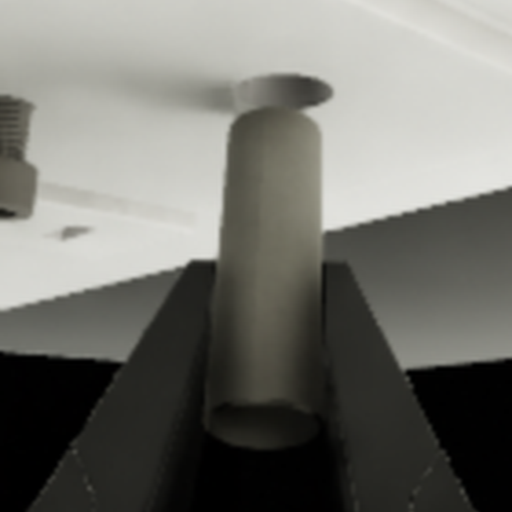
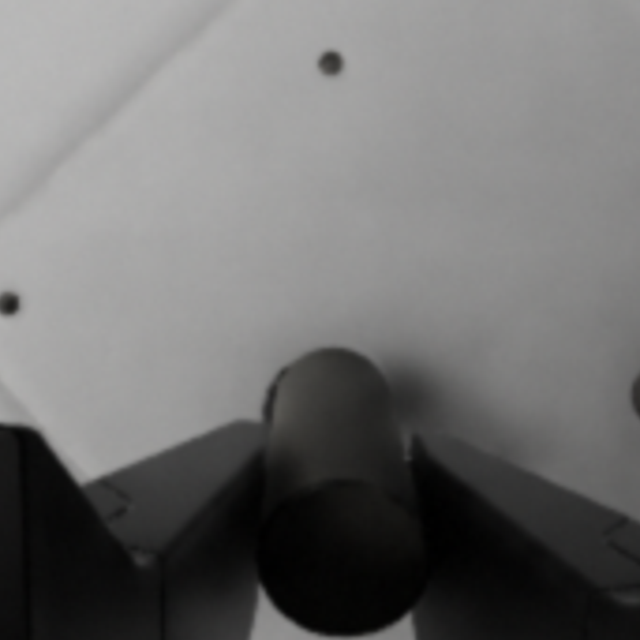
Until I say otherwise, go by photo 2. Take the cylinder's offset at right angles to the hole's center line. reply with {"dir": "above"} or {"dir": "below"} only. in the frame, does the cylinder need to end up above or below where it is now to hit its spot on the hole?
{"dir": "below"}
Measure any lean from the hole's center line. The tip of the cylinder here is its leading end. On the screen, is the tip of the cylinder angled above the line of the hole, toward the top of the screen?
Yes
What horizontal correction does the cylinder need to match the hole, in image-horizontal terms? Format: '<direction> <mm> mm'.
left 1.4 mm
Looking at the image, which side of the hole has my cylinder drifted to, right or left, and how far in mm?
Right, 1.4 mm
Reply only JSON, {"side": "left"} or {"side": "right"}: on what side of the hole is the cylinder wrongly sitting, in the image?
{"side": "right"}
